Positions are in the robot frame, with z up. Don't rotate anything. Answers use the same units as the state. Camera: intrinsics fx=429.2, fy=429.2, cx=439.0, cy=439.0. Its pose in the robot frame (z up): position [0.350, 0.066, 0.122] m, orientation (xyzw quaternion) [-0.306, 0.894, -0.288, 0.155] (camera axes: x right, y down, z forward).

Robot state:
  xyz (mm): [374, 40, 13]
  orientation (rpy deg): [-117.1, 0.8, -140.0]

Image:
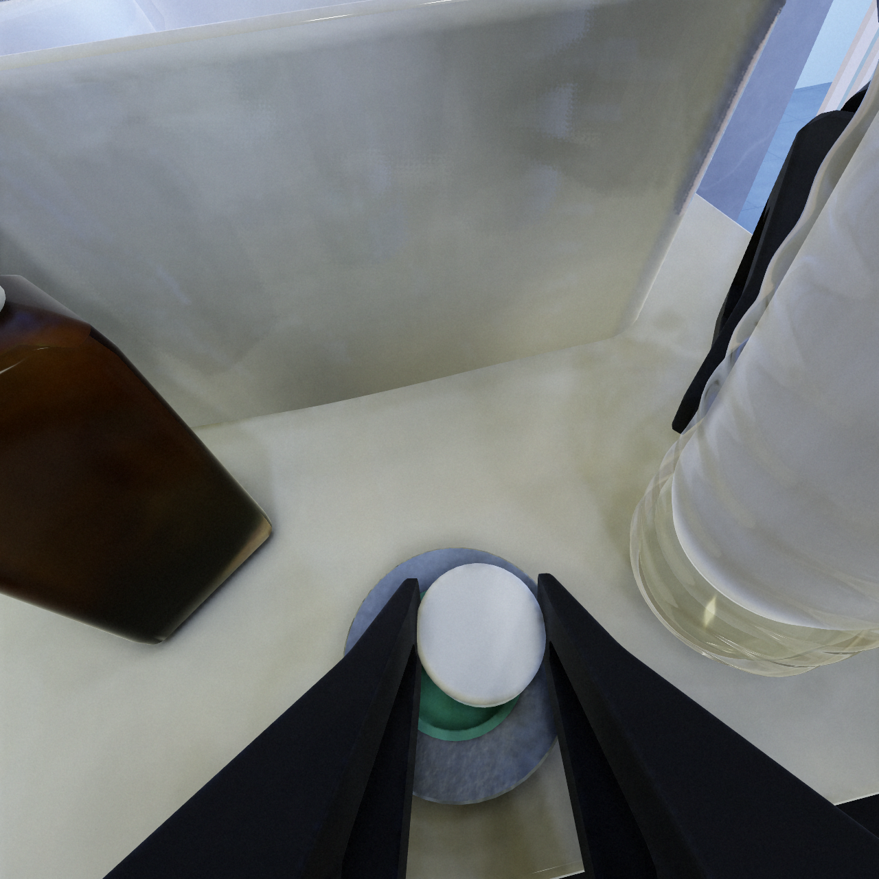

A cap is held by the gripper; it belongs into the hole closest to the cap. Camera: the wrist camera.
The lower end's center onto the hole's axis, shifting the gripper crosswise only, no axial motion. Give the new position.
[377, 47, 13]
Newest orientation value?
[-117.1, 0.8, -140.0]
